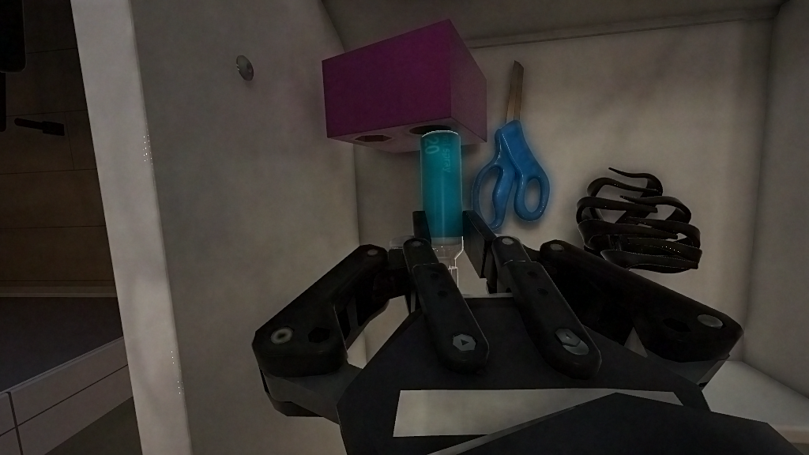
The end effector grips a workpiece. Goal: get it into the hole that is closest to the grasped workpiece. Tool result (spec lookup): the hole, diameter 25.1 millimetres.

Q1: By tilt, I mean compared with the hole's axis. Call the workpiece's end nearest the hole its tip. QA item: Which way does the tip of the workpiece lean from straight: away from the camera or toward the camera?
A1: The tip leans 7.0° away from the camera.
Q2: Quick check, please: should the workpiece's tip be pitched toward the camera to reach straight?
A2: Yes
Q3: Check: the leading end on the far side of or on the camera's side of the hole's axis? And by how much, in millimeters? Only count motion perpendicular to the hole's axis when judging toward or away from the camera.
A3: Unclear from this view: somewhere between 11.0 mm to the camera's side and 1.0 mm to the far side. A closer look or another angle would help.
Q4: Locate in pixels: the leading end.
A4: (439, 135)
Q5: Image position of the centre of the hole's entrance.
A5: (430, 130)
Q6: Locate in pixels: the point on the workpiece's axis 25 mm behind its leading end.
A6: (441, 178)
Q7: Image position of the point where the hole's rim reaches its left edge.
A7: (408, 131)
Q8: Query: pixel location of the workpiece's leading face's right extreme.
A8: (459, 134)
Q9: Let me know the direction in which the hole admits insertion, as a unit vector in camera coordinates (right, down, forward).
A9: [-0.04, -0.99, -0.11]
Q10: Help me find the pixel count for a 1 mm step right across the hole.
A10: 1.7
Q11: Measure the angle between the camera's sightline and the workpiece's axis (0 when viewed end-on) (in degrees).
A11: 72.1
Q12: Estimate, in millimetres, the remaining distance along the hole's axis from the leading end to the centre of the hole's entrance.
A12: 3.8 mm
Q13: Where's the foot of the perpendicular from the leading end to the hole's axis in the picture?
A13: (430, 136)
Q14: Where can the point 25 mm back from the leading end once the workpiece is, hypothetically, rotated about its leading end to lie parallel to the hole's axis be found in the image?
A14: (441, 178)
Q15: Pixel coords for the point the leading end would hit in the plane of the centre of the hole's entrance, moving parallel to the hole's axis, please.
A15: (439, 128)
